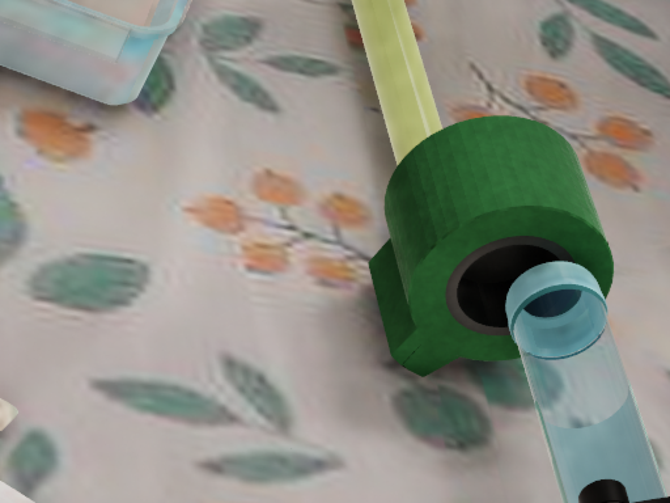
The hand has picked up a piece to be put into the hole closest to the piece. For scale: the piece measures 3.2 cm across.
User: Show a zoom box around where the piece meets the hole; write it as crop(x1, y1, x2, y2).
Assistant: crop(340, 173, 670, 503)
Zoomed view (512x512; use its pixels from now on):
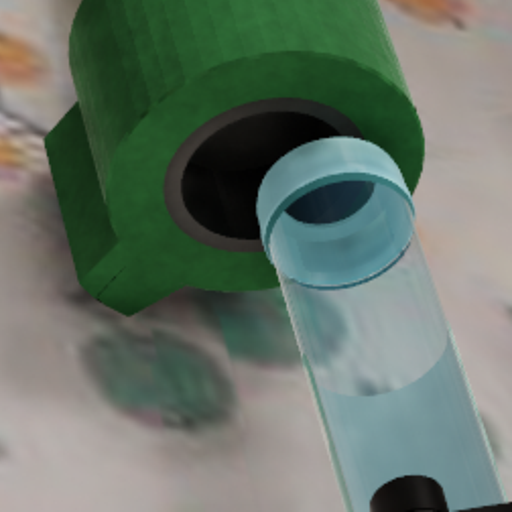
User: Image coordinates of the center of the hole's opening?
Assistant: [266, 176]
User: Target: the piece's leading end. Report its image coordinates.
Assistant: [327, 188]
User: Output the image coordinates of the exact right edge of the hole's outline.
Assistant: [349, 150]
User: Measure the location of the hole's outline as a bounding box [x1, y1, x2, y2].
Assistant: [181, 111, 351, 239]
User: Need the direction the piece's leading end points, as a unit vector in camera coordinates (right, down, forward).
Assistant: [-0.15, -0.65, 0.75]
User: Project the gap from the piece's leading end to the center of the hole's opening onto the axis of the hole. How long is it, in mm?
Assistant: 4 mm
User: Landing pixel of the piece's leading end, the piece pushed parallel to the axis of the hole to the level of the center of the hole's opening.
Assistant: [322, 174]
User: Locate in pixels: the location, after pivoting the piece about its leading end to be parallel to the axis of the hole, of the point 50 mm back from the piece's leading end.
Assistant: [381, 357]
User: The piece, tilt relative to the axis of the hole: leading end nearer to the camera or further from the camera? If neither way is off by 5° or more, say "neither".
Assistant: neither
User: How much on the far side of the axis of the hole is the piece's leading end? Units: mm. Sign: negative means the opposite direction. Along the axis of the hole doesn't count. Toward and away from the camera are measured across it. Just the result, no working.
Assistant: +5
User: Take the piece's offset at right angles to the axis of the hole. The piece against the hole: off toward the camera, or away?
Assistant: away
